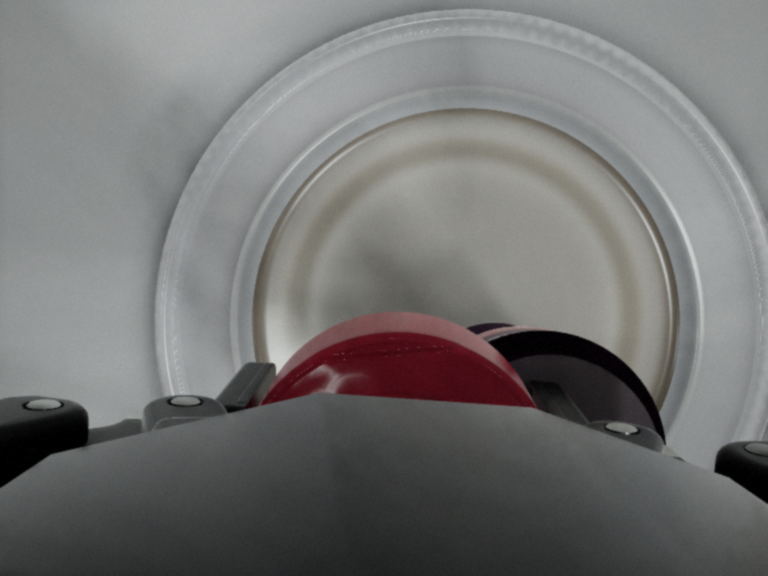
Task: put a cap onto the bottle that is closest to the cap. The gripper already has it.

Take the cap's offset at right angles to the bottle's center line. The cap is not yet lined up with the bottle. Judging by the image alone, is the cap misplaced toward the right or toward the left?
Toward the left
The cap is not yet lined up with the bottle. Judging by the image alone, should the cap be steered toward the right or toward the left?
Toward the right
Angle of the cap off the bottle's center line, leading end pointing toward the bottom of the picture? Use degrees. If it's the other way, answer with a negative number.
-7
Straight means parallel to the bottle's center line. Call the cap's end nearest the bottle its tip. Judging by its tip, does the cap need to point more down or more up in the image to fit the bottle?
down
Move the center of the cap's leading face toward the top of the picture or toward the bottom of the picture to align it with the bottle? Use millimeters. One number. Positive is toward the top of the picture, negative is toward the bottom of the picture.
-4.9
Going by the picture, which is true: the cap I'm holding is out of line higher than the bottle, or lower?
higher
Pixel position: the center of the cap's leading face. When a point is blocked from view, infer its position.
(397, 453)
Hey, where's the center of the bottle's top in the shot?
(550, 465)
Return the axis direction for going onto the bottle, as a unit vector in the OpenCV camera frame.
[0.03, 0.01, 1.00]
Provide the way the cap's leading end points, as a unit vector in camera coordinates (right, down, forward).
[0.02, -0.11, 0.99]
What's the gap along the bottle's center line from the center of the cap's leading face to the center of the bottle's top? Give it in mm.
Unclear when looking along the axis: roughly 1 to 20 mm. A look from the side would help.
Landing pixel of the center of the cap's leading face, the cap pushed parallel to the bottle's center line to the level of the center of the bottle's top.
(398, 439)
